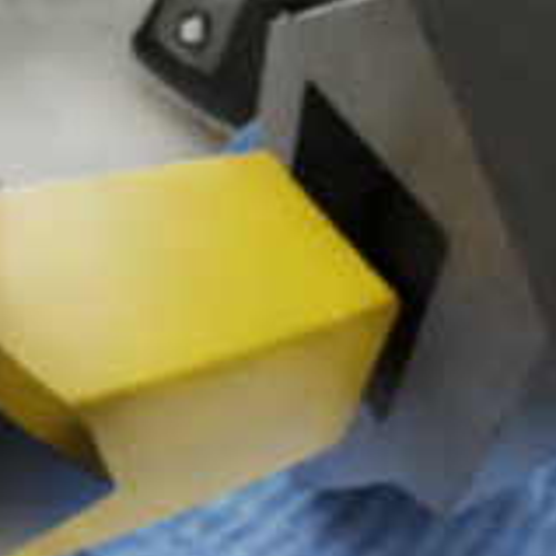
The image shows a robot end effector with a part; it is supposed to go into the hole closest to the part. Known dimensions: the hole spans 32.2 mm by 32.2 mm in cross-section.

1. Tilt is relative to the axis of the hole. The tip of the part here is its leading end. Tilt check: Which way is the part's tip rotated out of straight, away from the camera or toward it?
The tip is rotated 9° away from the camera.
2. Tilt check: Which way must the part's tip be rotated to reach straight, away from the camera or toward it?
The tip must be rotated 9° toward the camera.
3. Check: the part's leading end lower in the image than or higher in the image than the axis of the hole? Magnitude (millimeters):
4.4 mm lower
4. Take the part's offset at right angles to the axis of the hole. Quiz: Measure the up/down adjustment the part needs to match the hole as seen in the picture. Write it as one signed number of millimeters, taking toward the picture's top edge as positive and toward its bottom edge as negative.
+4.4 mm
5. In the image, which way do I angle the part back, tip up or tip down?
Tip down
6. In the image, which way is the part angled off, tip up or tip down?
Tip up
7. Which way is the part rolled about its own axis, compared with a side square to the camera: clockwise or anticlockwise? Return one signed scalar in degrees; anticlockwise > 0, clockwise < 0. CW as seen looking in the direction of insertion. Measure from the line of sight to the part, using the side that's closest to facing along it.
35
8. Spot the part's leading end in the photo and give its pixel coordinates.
[303, 301]
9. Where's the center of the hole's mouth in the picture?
[342, 254]
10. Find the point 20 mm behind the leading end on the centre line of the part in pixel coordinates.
[148, 347]
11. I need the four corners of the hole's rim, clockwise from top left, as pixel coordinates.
[306, 75], [451, 238], [383, 429], [277, 262]
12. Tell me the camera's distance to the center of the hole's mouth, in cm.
7.9 cm
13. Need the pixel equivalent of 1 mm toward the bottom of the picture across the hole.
8.2
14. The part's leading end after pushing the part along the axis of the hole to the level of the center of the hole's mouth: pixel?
[346, 290]
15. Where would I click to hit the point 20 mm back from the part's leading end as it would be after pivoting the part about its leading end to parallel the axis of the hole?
[140, 338]
